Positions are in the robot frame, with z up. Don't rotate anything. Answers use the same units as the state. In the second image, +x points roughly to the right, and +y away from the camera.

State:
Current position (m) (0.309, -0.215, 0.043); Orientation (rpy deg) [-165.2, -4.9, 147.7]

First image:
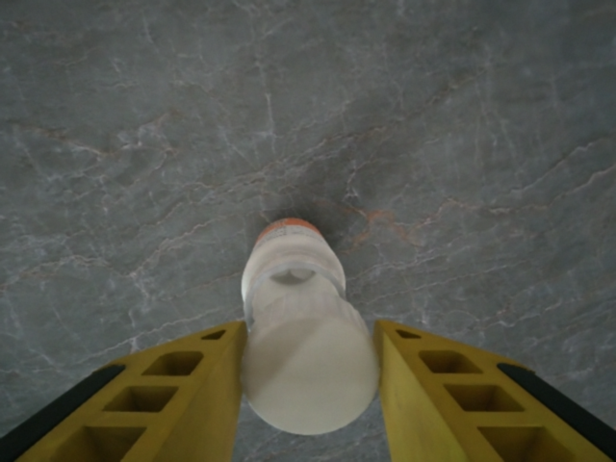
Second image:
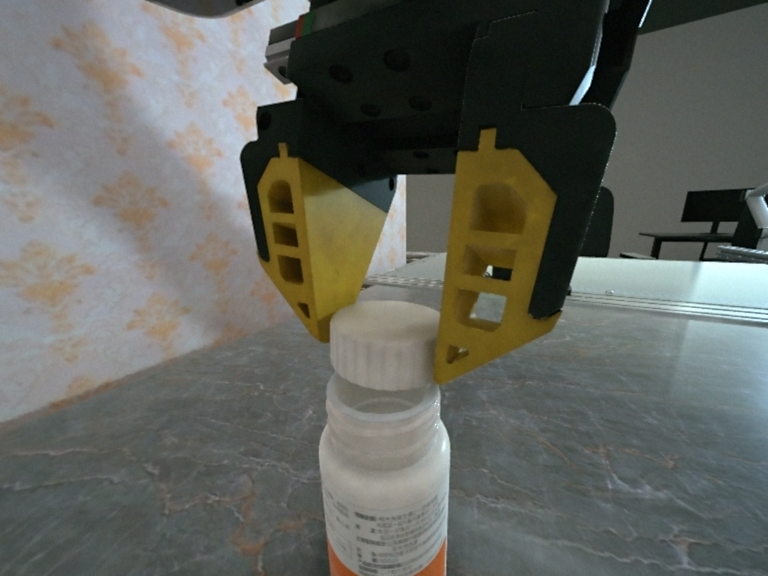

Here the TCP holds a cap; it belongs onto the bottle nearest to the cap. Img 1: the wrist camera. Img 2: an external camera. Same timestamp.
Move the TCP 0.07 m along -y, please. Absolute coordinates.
(0.309, -0.285, 0.043)
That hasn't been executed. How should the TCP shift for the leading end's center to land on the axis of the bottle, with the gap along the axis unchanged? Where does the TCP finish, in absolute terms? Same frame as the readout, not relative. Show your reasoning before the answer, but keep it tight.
Now at (0.309, -0.215, 0.043)
Move by (-0.003, -0.012, 0.000)
x: 0.309 - 0.003 = 0.306
y: -0.215 - 0.012 = -0.227
z: 0.043 + 0.000 = 0.043
Answer: (0.306, -0.227, 0.043)
